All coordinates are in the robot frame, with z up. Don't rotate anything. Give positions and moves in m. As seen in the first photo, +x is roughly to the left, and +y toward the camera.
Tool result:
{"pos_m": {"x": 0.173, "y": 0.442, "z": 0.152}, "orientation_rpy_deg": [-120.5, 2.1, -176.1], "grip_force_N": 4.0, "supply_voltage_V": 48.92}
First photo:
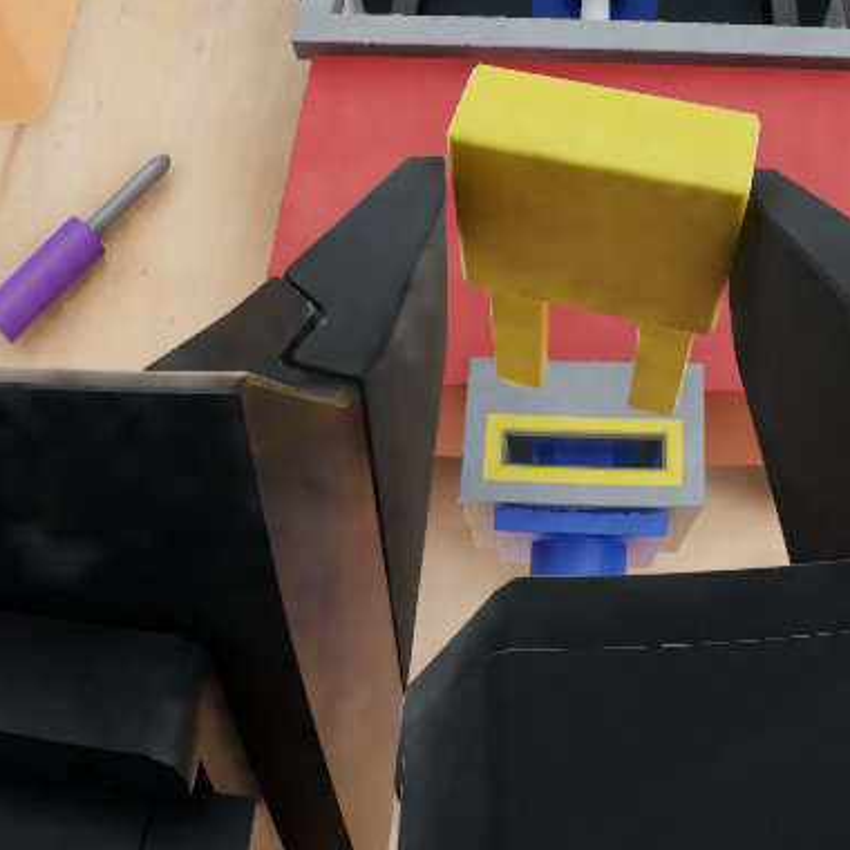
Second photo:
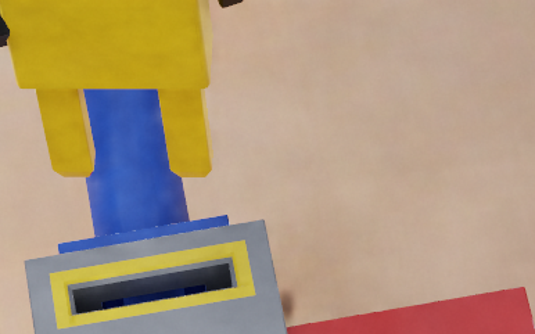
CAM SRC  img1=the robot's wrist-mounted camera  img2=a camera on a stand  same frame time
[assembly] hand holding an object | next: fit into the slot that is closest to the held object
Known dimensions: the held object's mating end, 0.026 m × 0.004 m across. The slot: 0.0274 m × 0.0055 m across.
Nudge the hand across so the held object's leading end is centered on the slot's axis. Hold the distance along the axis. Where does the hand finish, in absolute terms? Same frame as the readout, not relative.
{"x": 0.173, "y": 0.442, "z": 0.152}
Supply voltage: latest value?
48.92 V
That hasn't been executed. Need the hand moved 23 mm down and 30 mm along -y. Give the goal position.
{"x": 0.173, "y": 0.412, "z": 0.129}
